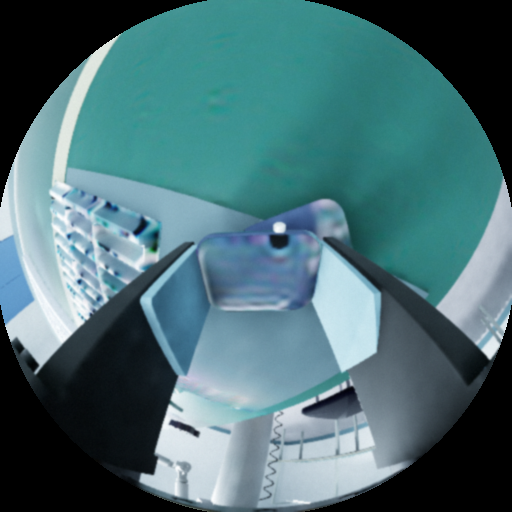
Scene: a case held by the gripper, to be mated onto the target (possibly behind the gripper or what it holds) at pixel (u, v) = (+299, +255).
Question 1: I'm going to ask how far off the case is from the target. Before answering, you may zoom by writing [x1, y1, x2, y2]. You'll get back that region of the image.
[120, 90, 390, 360]
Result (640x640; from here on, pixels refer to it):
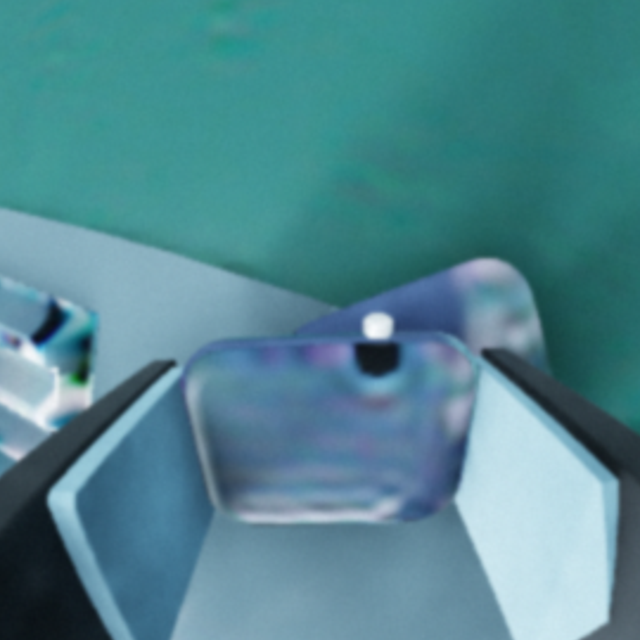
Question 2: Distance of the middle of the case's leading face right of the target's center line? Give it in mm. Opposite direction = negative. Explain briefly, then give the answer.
Leading end at (331, 422), target at (426, 392)
Gap along the axis ≈ 8.7 mm
Pushed straight on, it lands at (338, 400)
Its miss has a component of 87.6 px left
Scale that way ≈ 5.57 px/mm
Offset = 87.6 / 5.57 = 15.7 mm
So: -15.7
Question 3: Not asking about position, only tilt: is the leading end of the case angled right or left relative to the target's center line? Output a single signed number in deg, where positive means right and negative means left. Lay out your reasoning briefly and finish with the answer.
Leading end at (331, 422)
10 mm back along its center line: (331, 460)
If it were straight, that would be at (320, 454)
The difference has a component of 11.2 px right
At about 6.92 px/mm, that's 11.2 / 6.92 = 1.6 mm
Its tail end leans asin(1.6 / 10) = 9° that way, so its leading end points left
So: -9
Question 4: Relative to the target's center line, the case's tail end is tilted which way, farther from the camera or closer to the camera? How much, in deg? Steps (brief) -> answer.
Leading end at (331, 422)
10 mm back along its center line: (331, 460)
If it were straight, that would be at (320, 454)
The difference has a component of 5.4 px farther from the camera
At about 5.84 px/mm, that's 5.4 / 5.84 = 0.9 mm
Its tail end leans asin(0.9 / 10) = 5° that way, so its leading end points closer to the camera
So: 5 degrees farther
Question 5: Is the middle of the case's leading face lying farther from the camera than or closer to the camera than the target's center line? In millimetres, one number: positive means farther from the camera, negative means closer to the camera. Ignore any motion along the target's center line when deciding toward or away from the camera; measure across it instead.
3.2
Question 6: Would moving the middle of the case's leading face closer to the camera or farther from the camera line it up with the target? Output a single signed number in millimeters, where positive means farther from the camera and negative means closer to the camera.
-3.2
